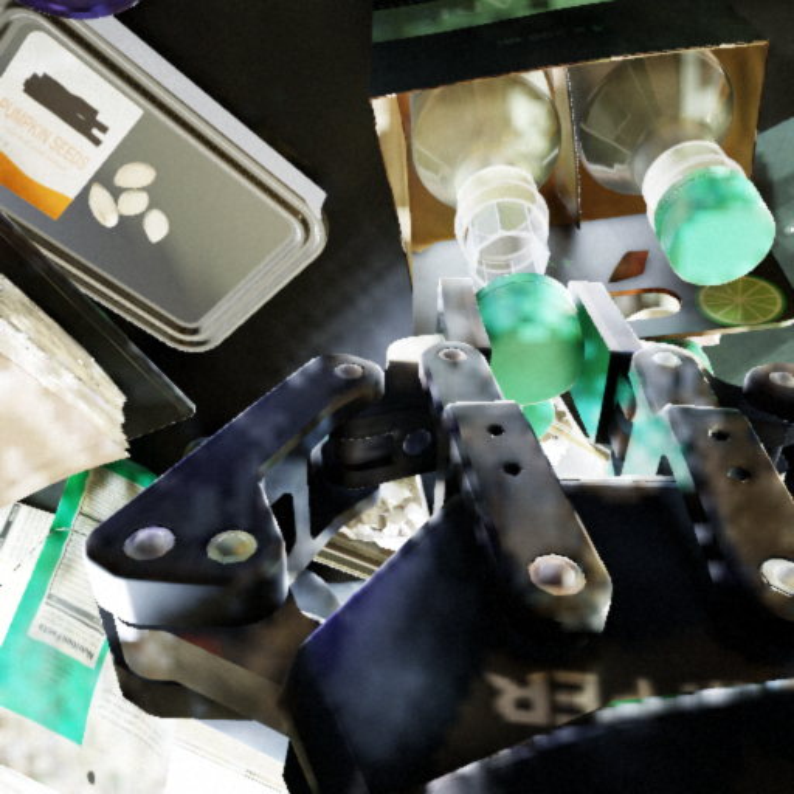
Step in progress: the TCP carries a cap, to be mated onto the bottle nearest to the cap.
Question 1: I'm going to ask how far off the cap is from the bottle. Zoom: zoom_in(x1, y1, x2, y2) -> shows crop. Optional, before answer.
zoom_in(370, 190, 620, 440)
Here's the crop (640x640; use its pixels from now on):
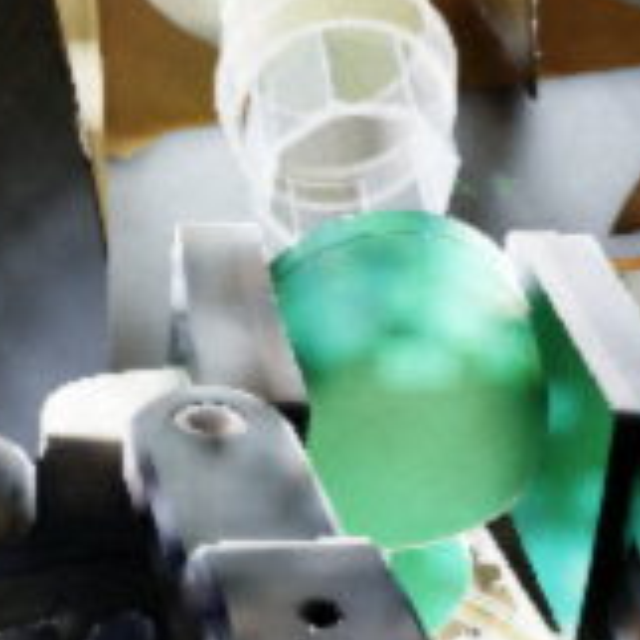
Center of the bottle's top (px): (355,187)
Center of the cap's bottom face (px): (379,320)
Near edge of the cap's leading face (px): (359,211)
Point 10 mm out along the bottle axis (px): (366,247)
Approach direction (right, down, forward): [0.00, -0.71, 0.70]
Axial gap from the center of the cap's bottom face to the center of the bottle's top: 24.0 mm
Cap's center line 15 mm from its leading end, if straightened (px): (401,432)
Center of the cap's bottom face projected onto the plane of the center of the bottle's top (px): (351,168)
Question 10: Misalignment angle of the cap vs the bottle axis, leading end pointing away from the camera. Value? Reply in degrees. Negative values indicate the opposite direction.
-1
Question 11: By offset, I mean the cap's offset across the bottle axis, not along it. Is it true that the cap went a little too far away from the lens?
No
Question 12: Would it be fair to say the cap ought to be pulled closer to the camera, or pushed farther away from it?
pushed
